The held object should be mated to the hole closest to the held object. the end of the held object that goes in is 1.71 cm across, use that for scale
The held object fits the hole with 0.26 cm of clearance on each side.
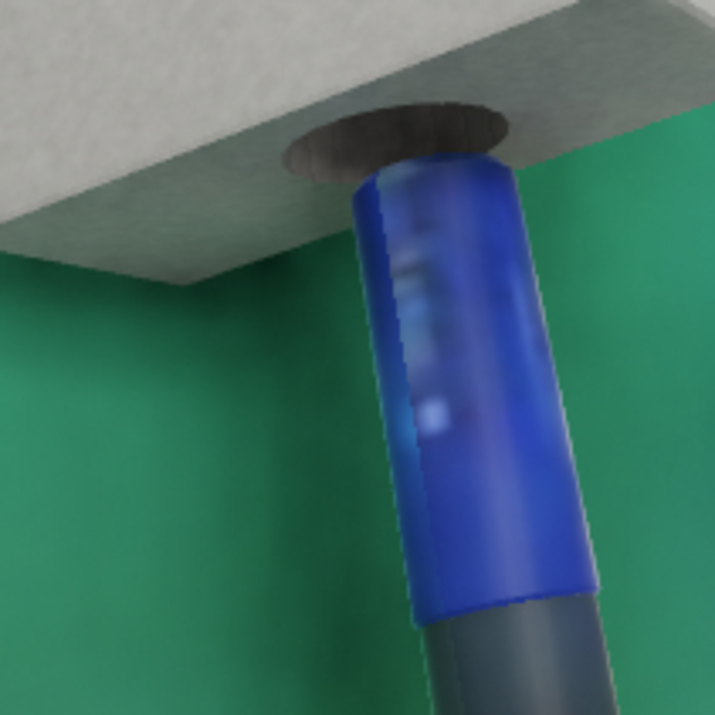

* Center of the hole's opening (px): (396, 145)
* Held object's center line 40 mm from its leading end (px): (502, 585)
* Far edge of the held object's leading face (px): (434, 202)
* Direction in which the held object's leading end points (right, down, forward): [-0.19, -0.93, 0.32]

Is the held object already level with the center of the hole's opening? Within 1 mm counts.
No
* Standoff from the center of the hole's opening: 2.8 mm
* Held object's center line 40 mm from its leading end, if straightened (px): (500, 585)
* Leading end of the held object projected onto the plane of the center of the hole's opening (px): (426, 151)

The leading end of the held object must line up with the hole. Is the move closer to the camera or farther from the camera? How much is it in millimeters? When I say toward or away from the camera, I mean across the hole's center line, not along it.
Closer, 3.3 mm

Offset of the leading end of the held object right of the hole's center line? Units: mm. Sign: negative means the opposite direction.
2.8
